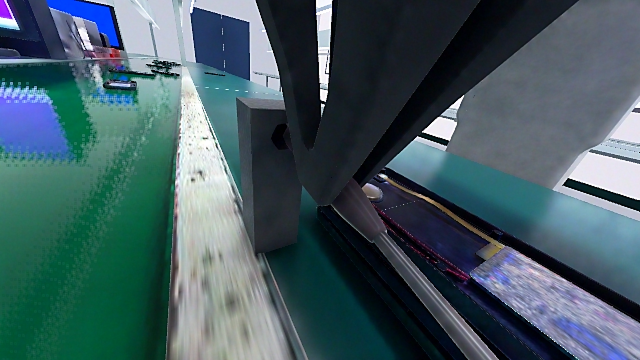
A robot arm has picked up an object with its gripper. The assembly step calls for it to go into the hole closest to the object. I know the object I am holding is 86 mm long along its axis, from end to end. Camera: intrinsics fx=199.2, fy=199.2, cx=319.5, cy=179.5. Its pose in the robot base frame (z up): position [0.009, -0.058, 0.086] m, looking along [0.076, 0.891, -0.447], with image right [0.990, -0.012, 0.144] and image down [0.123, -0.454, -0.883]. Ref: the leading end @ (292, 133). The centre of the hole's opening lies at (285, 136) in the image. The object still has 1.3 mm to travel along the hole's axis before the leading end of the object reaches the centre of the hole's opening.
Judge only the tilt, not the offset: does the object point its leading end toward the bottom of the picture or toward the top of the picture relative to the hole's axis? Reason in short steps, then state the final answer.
Leading end at (292, 133)
50 mm back along its center line: (370, 226)
If it were straight, that would be at (383, 197)
The difference has a component of 29.9 px toward the bottom of the picture
At about 3.33 px/mm, that's 29.9 / 3.33 = 9.0 mm
Its back end leans asin(9.0 / 50) = 10° that way, so its leading end points toward the top of the picture
Answer: up

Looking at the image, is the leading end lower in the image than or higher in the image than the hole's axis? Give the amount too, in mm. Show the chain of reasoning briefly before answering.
Leading end at (292, 133), hole at (285, 136)
Gap along the axis ≈ 1.3 mm
Pushed straight in, it lands at (291, 132)
Its miss has a component of 3.2 px toward the top of the picture
Scale that way ≈ 2.38 px/mm
Offset = 3.2 / 2.38 = 1.3 mm
Answer: higher, 1.3 mm

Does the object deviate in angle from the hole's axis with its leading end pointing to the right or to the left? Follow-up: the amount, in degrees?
right, 1°

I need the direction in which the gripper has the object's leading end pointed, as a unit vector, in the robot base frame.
[-0.49, 0.85, 0.18]

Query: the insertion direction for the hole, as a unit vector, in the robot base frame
[-0.50, 0.87, 0.00]

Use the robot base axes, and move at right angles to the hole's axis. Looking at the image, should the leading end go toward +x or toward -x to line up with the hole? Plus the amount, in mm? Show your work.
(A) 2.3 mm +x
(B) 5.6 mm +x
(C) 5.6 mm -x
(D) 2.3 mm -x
Move to the right ≈ -2.9 mm, along [0.86, 0.49, 0.17]
Move toward the bottom of the picture ≈ 1.3 mm, along [0.14, 0.08, -0.99]
x: -2.9 × 0.86 + 1.3 × 0.14 = -2.3 mm
Answer: D
